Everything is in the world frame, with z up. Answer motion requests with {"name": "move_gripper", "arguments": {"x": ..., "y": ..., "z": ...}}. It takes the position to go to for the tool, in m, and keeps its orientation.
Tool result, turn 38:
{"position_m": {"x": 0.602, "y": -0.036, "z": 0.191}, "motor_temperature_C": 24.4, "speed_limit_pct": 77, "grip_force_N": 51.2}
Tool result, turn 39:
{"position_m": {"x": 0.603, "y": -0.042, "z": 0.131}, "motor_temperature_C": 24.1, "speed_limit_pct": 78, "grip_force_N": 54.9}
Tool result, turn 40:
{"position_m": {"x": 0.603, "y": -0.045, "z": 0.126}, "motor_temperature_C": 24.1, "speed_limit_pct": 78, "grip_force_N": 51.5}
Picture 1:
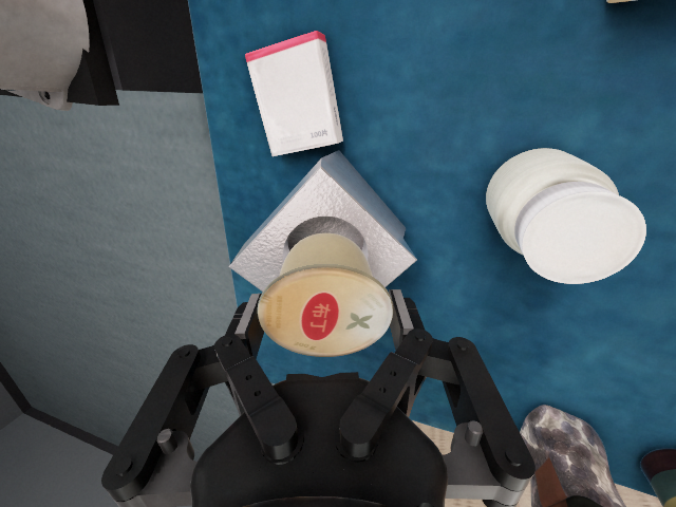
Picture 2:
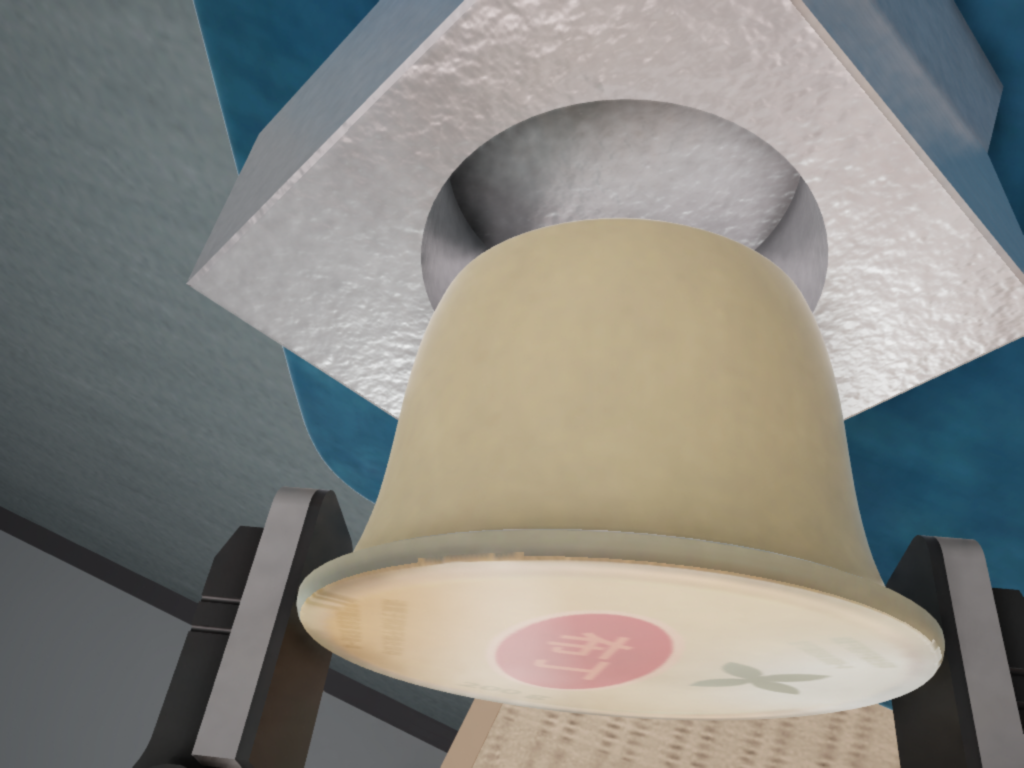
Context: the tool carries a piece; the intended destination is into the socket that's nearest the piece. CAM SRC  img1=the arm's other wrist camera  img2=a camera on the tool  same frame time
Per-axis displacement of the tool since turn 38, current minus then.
{"x": 0.001, "y": -0.009, "z": -0.065}
